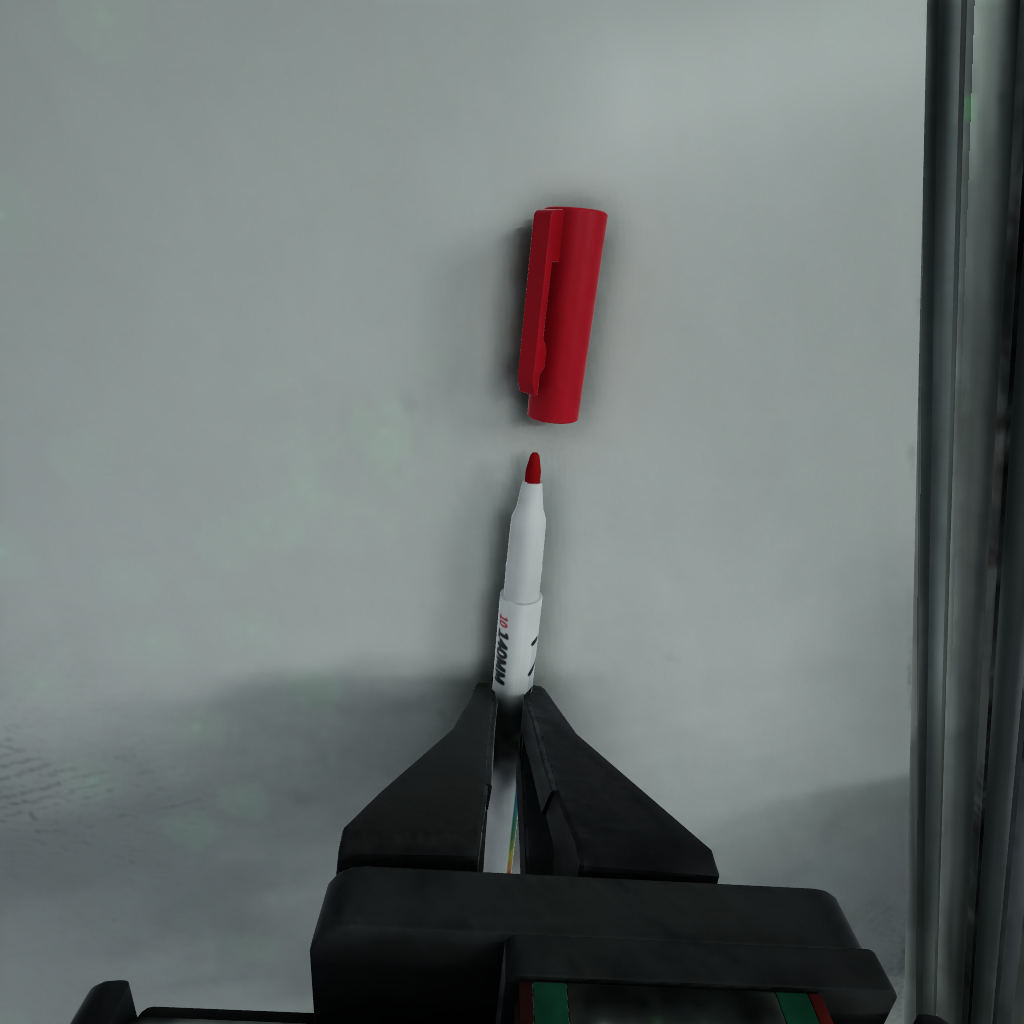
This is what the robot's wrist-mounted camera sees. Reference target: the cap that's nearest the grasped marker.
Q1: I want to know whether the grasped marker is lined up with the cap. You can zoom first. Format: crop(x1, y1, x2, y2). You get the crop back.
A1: crop(430, 390, 630, 590)
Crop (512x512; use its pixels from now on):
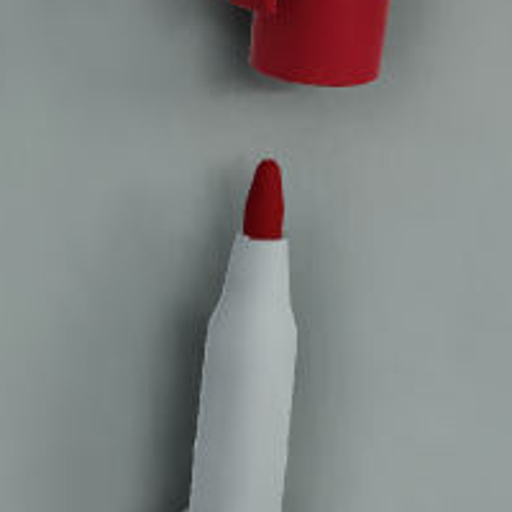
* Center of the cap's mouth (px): [314, 70]
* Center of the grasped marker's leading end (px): [269, 159]
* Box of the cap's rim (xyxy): [258, 56, 370, 85]
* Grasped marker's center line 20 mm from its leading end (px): [248, 374]
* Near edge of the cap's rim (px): [313, 84]
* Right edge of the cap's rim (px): [370, 75]
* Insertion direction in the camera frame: [0.08, -0.92, -0.39]
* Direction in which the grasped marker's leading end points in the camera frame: [0.08, -0.93, -0.37]
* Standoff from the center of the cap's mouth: 7.6 mm
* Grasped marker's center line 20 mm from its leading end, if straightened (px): [247, 373]
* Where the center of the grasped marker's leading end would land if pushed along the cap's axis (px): [278, 71]
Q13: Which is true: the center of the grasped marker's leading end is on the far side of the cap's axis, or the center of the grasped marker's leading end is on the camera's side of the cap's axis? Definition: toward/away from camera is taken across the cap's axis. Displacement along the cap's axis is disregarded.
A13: Camera's side
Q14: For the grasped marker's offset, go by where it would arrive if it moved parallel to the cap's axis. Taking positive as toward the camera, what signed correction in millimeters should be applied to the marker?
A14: -1.5 mm
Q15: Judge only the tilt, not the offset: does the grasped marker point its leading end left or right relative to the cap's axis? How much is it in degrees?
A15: 0.2 degrees left
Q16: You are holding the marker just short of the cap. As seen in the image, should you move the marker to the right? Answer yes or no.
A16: Yes
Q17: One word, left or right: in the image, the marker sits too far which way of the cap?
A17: left
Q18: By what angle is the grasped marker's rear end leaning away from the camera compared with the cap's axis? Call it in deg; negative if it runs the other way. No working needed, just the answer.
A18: -1.1
